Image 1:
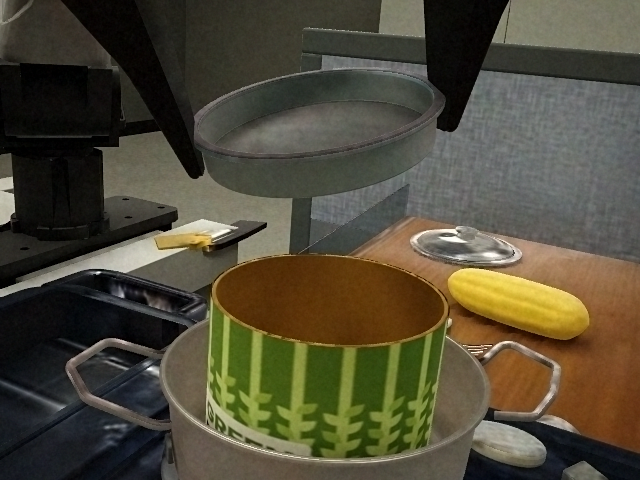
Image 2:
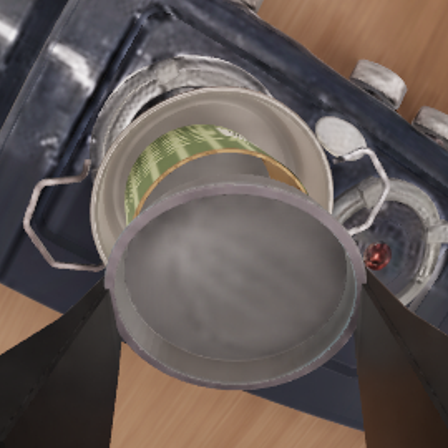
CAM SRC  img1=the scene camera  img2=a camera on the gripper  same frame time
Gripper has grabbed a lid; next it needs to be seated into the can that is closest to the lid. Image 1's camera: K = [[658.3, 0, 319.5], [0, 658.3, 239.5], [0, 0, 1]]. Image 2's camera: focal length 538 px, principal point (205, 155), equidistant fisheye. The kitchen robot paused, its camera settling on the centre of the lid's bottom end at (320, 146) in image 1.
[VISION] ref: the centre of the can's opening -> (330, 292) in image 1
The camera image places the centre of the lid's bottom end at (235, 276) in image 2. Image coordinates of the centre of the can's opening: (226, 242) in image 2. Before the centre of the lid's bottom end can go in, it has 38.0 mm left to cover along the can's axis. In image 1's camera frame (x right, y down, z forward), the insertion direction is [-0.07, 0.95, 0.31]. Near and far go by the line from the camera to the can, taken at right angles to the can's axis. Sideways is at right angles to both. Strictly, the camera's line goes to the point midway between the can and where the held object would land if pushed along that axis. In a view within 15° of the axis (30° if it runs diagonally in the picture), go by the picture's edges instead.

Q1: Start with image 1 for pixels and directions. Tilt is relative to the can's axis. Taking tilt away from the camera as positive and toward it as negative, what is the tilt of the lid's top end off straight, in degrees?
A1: -12.6°
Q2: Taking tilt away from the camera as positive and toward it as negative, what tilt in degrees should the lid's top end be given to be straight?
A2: +12.6°
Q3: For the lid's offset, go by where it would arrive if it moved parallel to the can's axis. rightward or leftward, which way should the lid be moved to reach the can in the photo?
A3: rightward
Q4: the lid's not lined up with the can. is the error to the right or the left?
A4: to the left
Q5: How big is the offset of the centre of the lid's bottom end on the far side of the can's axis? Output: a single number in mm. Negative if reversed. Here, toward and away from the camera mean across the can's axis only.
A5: 5.1
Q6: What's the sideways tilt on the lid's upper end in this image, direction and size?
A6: Left, 11.3°
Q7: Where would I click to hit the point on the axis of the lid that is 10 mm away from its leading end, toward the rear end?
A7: (314, 109)
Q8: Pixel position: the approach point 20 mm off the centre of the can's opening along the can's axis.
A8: (336, 220)
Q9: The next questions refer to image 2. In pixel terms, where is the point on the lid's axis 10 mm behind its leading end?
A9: (234, 300)
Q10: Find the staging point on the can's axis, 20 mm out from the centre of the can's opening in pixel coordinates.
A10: (239, 267)
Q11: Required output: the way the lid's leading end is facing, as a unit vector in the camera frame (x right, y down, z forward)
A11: [0.06, -0.39, 0.92]
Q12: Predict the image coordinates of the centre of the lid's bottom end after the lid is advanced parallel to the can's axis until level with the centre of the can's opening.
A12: (210, 227)
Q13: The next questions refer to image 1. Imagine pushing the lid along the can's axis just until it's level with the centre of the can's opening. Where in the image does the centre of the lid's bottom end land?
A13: (310, 284)
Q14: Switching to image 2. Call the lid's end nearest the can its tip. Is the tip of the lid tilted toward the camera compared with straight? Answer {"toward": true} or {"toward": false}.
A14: {"toward": true}
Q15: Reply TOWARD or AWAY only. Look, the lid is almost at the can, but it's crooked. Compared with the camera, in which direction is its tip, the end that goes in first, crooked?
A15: TOWARD
